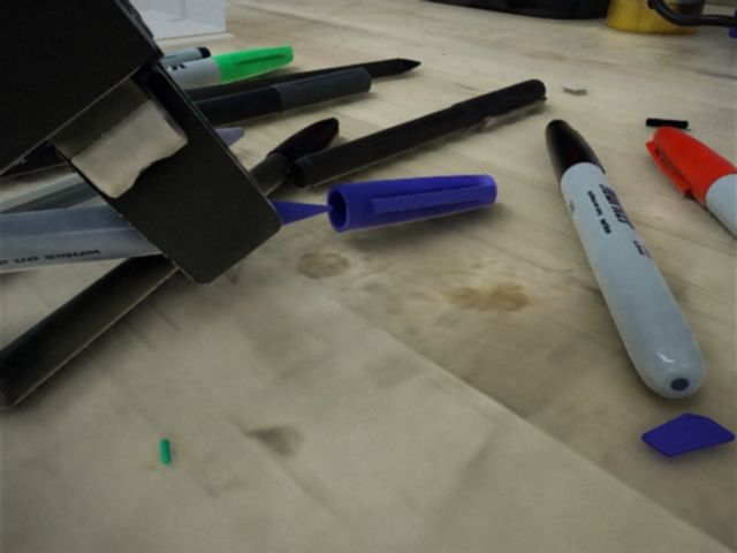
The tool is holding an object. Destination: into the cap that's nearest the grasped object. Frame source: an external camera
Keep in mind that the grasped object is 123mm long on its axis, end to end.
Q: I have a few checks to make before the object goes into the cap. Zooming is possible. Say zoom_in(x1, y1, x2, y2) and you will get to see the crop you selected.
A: zoom_in(250, 150, 390, 290)
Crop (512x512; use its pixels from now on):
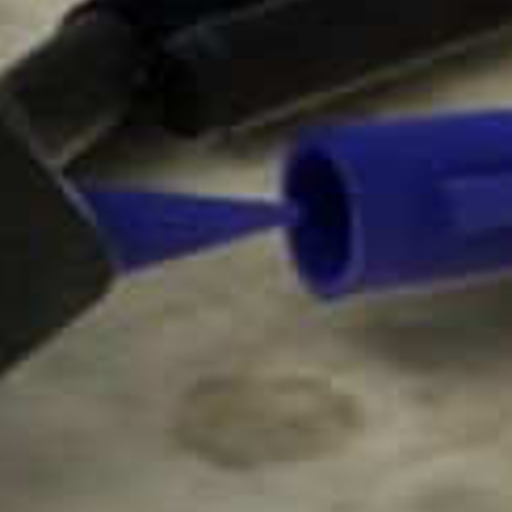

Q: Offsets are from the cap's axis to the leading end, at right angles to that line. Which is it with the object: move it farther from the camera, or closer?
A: Move it farther from the camera, 6 mm.

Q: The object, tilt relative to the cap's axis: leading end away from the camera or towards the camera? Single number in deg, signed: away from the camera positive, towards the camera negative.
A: -7.0
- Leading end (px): x=300, y=212
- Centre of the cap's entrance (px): x=319, y=216
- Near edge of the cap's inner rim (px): x=351, y=212
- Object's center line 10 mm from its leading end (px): x=149, y=228
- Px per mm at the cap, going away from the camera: 6.7
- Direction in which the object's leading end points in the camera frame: [0.92, -0.14, 0.37]
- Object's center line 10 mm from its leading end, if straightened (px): x=156, y=230
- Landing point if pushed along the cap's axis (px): x=363, y=204
